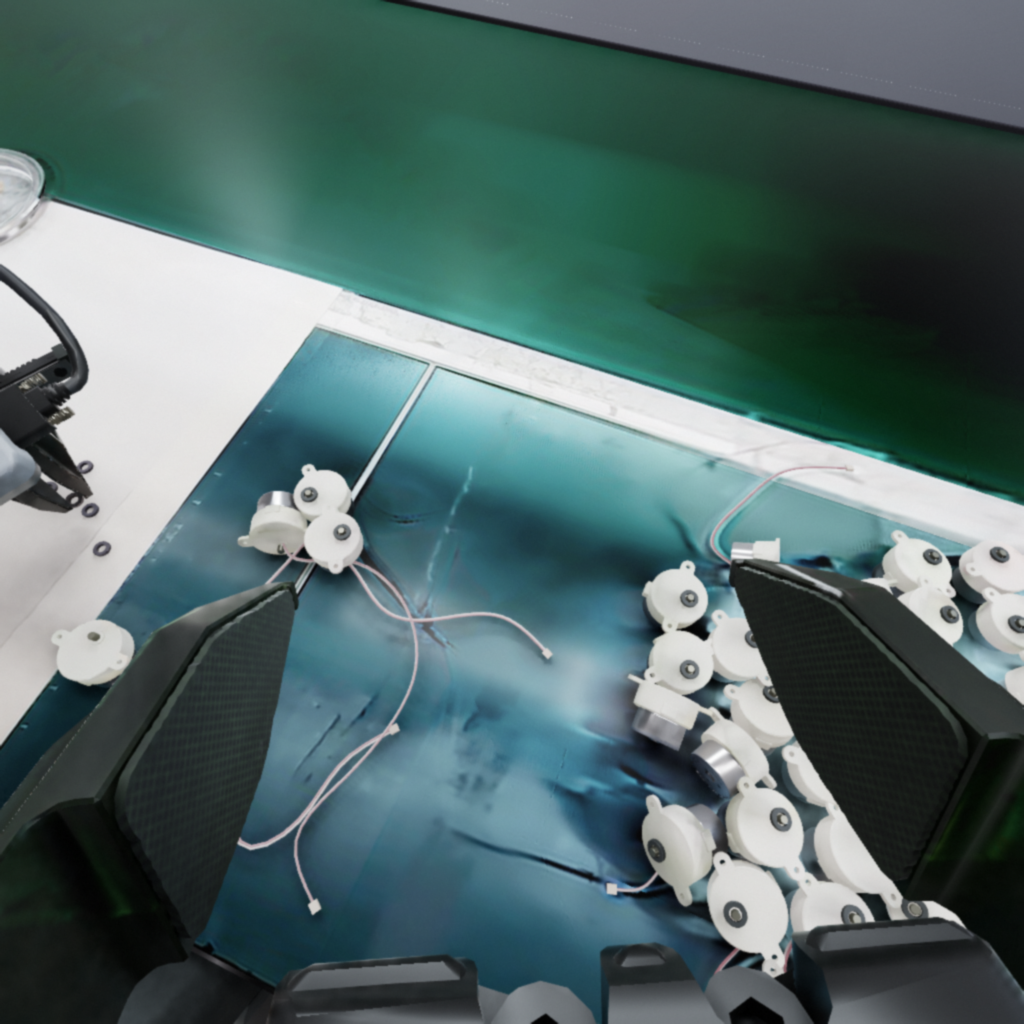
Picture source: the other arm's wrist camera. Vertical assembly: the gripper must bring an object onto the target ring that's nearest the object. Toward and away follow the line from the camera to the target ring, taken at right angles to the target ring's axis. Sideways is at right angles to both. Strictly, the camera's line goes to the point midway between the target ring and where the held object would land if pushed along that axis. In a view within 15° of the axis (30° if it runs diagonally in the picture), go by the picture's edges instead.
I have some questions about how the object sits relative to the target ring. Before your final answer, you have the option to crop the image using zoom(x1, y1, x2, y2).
zoom(20, 460, 120, 560)
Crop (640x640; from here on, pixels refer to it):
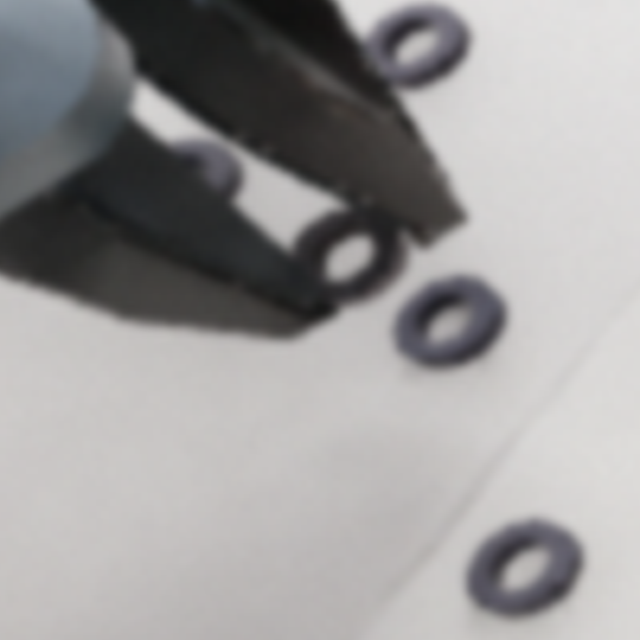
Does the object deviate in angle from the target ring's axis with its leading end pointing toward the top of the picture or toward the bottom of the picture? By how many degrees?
up, 3°
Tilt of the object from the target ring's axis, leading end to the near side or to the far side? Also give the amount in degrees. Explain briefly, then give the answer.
If it were straight, the object would be seen about 46° from end-on
It's seen about 38° from end-on
Its top leans 46 - 38 = 8° to the near side, so its leading end points to the far side
Answer: far side, 8°
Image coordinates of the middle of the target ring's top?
x=443, y=317
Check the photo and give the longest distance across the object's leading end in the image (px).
117 px
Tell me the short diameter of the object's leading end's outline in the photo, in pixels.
88 px
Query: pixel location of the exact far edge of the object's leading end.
x=318, y=234
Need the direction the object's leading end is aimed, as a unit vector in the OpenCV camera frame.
[-0.09, 0.36, 0.93]
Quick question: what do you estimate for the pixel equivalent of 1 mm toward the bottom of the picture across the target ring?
11.6
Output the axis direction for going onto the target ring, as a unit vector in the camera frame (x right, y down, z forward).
[-0.02, 0.46, 0.89]
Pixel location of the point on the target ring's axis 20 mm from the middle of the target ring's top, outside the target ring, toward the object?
x=299, y=214
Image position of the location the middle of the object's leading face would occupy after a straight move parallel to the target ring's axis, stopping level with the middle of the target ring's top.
x=438, y=320
